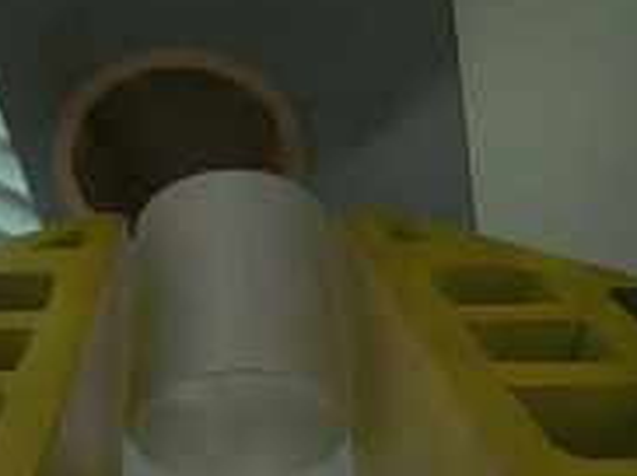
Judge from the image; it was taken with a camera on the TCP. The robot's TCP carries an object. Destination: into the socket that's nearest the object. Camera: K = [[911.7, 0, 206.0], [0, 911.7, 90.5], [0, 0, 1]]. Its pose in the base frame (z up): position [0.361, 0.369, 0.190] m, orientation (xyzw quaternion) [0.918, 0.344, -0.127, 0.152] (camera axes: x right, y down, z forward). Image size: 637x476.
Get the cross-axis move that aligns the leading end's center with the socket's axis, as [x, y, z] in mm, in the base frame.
[-7.8, 0.5, 3.7]
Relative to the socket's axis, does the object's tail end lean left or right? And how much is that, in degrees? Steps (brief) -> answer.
Leading end at [231, 237]
20 mm back along its center line: [238, 381]
If it were straight, that would be at [238, 352]
The difference has a component of 0.2 px left
At about 9.4 px/mm, that's 0.2 / 9.4 = 0.0 mm
Its tail end leans asin(0.0 / 20) = 0° that way
Final answer: 0 degrees
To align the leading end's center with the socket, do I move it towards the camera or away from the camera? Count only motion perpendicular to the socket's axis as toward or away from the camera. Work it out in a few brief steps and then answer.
Leading end at [231, 237], socket at [178, 162]
Gap along the axis ≈ 8.6 mm
Pushed straight in, it lands at [229, 197]
Its miss has a component of 35.8 px away from the camera
Scale that way ≈ 6.4 px/mm
Offset = 35.8 / 6.4 = 5.6 mm
Final answer: Towards
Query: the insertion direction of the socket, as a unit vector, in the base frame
[-0.43, 0.00, -0.90]
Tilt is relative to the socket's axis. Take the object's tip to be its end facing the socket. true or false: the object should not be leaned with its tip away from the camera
false
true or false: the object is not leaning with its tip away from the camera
true
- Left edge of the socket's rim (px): [71, 164]
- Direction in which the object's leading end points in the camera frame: [-0.01, -0.66, 0.75]
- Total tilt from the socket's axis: 14 degrees
